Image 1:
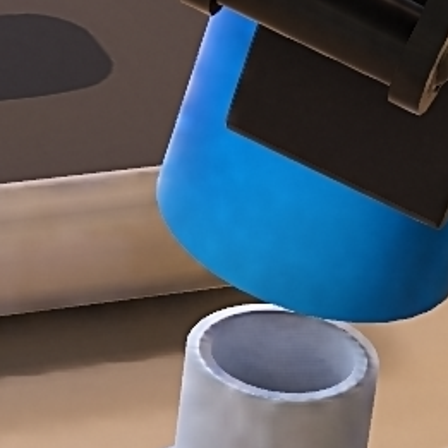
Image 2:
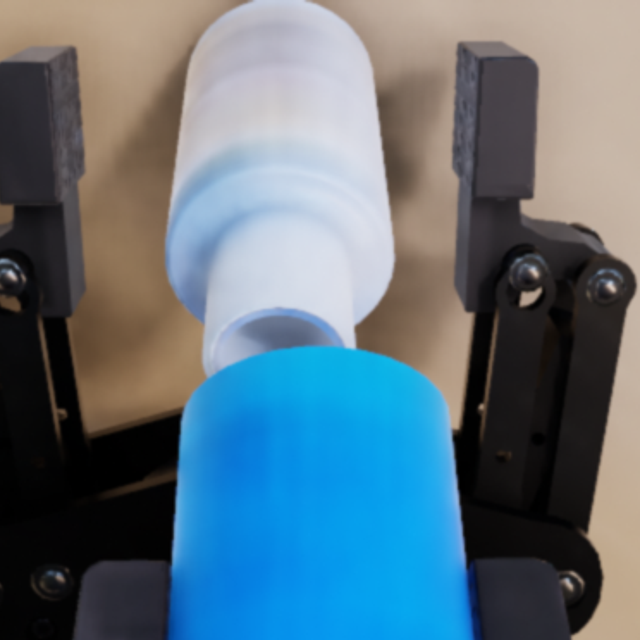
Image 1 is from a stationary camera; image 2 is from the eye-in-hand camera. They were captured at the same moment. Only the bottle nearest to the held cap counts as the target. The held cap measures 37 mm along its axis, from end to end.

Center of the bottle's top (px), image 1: (283, 354)
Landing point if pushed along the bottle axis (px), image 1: (295, 333)
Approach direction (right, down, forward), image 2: [-0.01, -0.67, 0.74]
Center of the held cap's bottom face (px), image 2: (315, 429)
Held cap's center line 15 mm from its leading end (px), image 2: (318, 569)

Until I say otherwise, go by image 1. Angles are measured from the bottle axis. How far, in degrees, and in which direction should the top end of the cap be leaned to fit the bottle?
10° to the left

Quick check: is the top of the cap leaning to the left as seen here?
No.

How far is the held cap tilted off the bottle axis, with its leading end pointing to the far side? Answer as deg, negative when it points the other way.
3

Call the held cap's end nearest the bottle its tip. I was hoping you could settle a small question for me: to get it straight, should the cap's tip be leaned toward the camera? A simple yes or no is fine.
Yes
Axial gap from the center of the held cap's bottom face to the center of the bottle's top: 10.4 mm
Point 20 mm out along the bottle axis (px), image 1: (311, 142)
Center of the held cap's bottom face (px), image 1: (309, 225)
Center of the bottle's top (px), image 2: (279, 360)

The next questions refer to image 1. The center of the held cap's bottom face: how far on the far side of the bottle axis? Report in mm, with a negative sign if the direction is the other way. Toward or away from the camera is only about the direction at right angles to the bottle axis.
3.5

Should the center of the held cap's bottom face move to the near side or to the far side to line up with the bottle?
Near side
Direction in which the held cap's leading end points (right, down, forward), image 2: [-0.01, -0.80, 0.61]
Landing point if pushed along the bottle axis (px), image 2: (313, 358)

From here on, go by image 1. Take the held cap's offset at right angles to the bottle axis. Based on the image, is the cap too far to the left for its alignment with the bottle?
No
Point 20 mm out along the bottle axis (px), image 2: (278, 507)
